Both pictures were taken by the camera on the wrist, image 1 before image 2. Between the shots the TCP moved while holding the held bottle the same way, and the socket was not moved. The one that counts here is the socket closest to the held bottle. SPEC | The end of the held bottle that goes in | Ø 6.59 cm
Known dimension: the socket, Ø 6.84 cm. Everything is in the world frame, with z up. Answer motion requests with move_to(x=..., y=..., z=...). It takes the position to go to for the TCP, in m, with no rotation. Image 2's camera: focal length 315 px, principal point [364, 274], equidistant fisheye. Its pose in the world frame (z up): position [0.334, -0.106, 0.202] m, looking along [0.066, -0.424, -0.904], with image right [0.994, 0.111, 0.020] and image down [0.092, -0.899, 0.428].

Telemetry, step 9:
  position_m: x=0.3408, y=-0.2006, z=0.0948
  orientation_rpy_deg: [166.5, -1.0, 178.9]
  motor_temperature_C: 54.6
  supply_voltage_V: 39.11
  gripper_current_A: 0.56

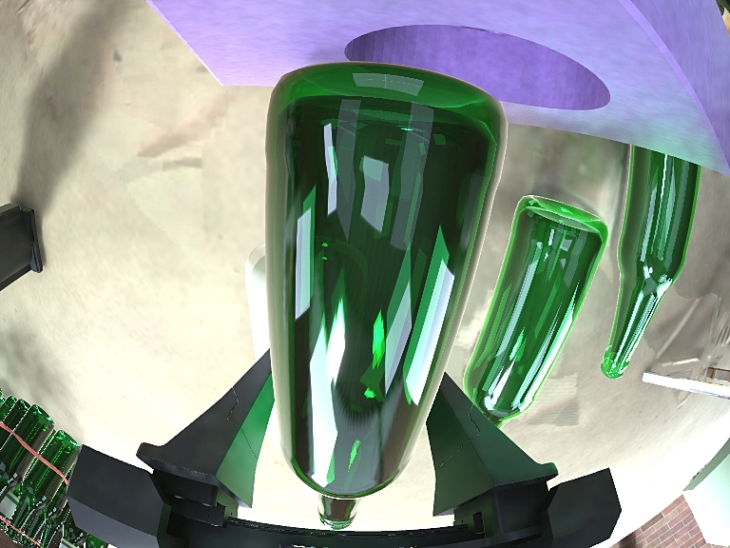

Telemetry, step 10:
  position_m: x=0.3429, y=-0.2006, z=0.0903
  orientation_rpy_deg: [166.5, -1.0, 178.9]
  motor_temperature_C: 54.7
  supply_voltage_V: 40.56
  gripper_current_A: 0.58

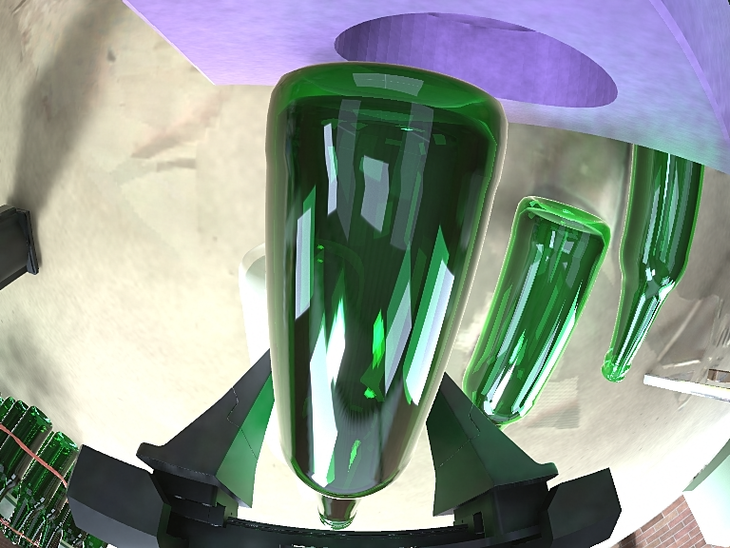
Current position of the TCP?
x=0.3429, y=-0.2006, z=0.0903
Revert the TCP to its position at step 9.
move_to(x=0.3408, y=-0.2006, z=0.0948)
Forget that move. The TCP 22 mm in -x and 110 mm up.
move_to(x=0.3209, y=-0.2006, z=0.2003)
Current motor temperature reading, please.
54.7 C
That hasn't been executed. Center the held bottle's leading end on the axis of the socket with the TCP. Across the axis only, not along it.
move_to(x=0.3614, y=-0.2006, z=0.1048)
